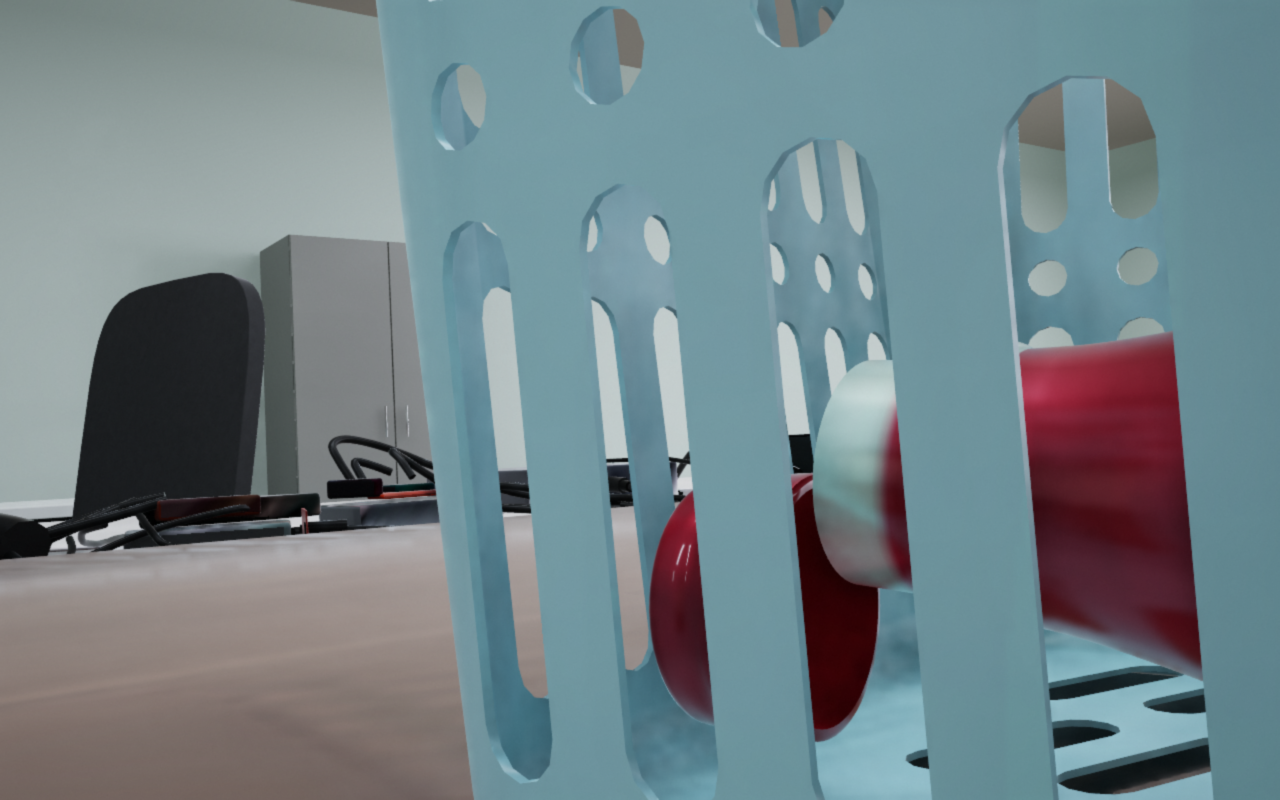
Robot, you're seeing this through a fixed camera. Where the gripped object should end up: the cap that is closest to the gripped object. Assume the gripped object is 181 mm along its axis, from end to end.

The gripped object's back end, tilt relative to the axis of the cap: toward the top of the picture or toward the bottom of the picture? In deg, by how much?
down, 6°
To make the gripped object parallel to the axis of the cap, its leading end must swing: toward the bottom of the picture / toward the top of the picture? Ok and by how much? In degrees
down, 6°
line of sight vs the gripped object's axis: 62°
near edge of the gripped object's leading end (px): (813, 465)
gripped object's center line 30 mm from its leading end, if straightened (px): (1121, 464)
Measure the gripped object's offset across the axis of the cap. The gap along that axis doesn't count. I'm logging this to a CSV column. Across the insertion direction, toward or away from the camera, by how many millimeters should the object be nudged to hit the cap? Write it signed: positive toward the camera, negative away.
7
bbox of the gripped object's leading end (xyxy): [812, 359, 921, 584]
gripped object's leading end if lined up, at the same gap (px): (850, 606)
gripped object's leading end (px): (871, 472)
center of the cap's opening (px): (827, 605)
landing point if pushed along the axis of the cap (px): (849, 472)
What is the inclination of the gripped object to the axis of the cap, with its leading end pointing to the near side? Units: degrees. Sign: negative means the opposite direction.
-3
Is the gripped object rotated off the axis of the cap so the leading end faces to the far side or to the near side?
far side
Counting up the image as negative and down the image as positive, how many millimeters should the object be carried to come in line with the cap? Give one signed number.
+17 mm
